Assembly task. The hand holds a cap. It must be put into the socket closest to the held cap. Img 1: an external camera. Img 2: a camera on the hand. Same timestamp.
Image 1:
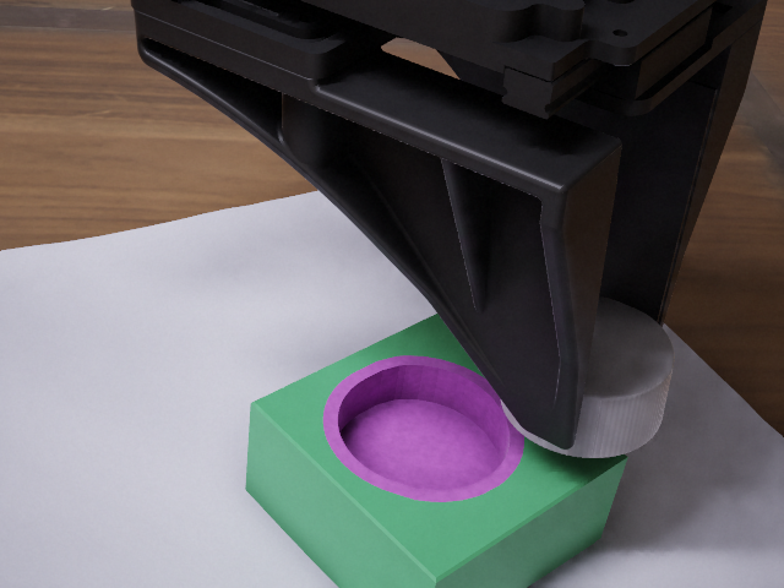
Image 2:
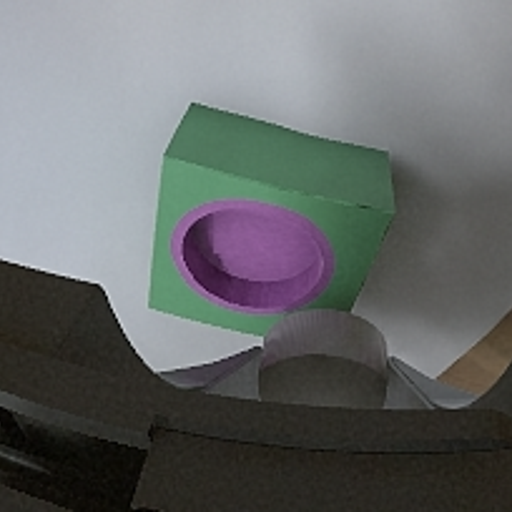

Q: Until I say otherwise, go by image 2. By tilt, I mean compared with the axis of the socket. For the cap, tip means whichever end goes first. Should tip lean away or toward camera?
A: toward

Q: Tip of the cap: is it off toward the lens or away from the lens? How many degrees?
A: Away from the lens, 5°

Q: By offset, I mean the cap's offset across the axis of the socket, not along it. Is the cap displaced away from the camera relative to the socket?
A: Yes

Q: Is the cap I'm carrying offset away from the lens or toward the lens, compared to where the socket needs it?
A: It's offset away from the lens.

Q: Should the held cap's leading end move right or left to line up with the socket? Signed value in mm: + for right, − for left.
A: -24

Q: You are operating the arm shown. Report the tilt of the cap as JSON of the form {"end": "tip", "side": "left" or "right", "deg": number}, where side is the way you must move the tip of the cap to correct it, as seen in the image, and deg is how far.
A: {"end": "tip", "side": "left", "deg": 2}

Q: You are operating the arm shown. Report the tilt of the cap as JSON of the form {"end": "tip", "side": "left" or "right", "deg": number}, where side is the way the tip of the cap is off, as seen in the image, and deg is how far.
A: {"end": "tip", "side": "right", "deg": 2}

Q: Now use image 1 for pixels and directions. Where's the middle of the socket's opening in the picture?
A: (424, 424)

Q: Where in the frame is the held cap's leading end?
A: (584, 403)

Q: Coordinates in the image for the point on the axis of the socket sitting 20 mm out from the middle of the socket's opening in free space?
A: (436, 359)

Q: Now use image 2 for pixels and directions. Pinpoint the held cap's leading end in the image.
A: (327, 350)

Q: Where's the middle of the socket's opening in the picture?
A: (251, 262)

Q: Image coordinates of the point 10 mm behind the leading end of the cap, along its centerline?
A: (326, 375)

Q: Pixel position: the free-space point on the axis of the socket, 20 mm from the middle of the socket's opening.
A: (241, 315)

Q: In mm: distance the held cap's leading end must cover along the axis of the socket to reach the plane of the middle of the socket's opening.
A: 9 mm

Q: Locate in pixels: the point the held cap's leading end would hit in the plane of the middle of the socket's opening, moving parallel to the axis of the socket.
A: (328, 327)

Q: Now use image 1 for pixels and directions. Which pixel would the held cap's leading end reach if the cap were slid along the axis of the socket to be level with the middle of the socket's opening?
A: (576, 431)
